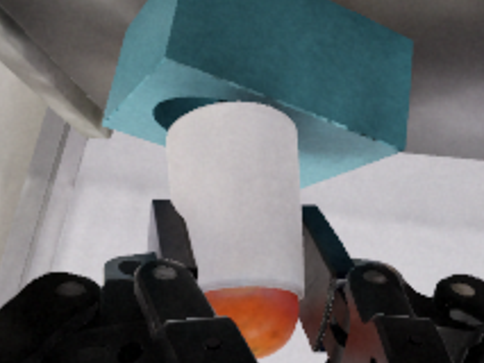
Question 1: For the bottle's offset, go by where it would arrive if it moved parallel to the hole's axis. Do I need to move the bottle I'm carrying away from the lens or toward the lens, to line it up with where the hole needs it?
I need to move it away from the lens.

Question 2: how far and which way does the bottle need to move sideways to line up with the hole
4.2 mm left

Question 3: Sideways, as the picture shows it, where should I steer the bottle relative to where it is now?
Further left

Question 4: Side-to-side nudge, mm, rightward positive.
-4.2 mm

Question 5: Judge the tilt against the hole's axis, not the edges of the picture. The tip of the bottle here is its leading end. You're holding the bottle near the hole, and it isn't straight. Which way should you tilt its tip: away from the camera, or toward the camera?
toward

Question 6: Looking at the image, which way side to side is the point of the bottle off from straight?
Left

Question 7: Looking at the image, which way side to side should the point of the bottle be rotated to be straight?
Right
